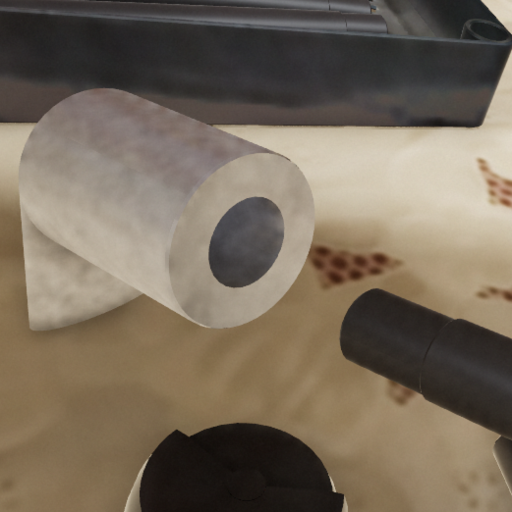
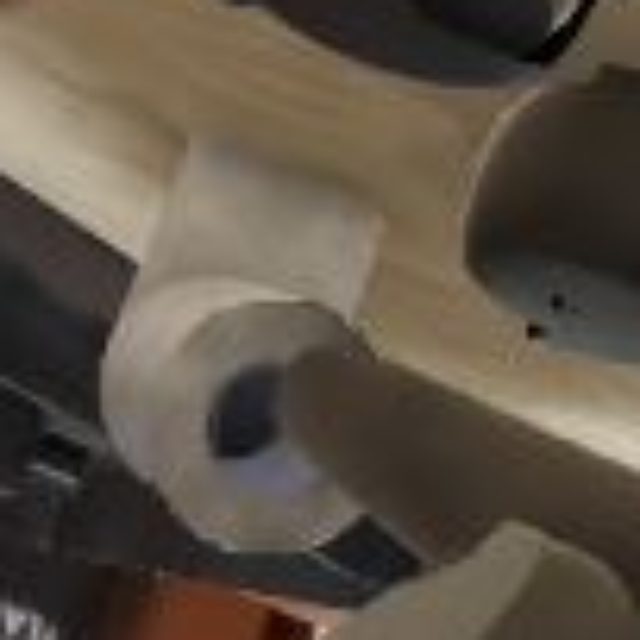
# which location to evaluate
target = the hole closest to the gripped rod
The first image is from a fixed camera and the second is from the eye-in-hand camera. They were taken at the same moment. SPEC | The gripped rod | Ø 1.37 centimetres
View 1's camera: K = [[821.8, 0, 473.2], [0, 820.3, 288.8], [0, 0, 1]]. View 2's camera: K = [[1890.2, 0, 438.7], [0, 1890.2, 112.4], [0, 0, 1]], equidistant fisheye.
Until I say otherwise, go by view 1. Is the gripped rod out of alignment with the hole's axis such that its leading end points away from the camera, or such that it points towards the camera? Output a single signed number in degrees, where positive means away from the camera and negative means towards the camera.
-1.1

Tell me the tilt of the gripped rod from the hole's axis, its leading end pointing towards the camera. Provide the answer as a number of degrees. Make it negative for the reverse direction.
1.1

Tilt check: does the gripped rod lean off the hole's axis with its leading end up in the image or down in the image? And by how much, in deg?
down, 2.9°

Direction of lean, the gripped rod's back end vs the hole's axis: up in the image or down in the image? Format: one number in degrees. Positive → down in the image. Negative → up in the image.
-2.9

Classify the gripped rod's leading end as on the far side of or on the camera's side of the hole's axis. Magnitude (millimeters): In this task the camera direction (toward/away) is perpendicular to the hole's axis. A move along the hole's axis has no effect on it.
far side, 5 mm

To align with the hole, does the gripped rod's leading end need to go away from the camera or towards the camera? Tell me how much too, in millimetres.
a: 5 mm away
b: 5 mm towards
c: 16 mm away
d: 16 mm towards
b
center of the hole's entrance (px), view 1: [248, 242]
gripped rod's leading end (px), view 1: [363, 324]
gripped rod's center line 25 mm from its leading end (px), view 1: [492, 380]
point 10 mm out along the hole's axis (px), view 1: [288, 262]
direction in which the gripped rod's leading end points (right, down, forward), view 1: [-0.84, -0.32, 0.45]
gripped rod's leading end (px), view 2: [330, 401]
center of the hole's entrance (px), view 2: [272, 427]
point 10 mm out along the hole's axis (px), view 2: [290, 438]
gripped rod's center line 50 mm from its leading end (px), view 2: [442, 472]
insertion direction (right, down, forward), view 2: [-0.30, 0.03, 0.95]
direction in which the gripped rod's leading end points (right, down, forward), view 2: [-0.24, 0.03, 0.97]
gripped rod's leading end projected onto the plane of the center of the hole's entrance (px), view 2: [281, 377]
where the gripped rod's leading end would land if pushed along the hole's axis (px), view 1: [257, 270]
